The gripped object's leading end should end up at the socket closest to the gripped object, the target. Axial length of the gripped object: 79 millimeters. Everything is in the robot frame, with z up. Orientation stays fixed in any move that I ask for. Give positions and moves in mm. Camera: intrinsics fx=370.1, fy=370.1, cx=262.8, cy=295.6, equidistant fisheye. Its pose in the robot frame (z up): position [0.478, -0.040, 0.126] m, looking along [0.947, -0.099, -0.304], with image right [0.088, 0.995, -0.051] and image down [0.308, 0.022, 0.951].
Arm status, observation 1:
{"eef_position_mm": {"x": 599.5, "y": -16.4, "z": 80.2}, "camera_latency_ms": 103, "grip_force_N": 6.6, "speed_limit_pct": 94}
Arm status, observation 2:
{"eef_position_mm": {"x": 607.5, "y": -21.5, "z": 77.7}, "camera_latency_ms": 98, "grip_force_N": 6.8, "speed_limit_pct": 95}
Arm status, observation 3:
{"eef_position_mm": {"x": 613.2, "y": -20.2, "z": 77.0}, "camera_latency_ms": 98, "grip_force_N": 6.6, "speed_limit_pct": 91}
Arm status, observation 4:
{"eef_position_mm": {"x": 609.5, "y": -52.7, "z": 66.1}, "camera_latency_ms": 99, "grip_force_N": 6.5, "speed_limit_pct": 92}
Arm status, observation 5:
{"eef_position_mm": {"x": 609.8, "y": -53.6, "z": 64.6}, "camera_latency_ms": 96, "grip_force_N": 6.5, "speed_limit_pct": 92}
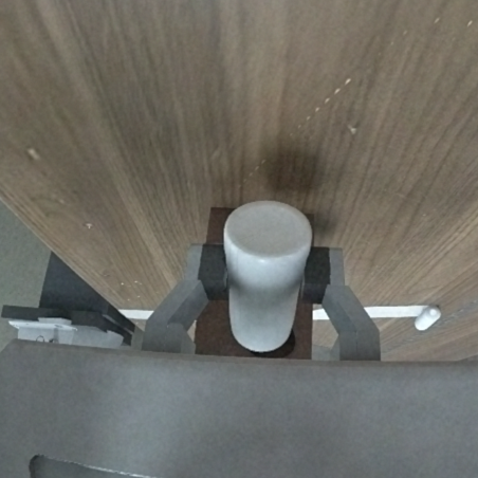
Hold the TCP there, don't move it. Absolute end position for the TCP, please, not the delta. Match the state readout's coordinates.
{"x": 609.8, "y": -53.6, "z": 64.6}
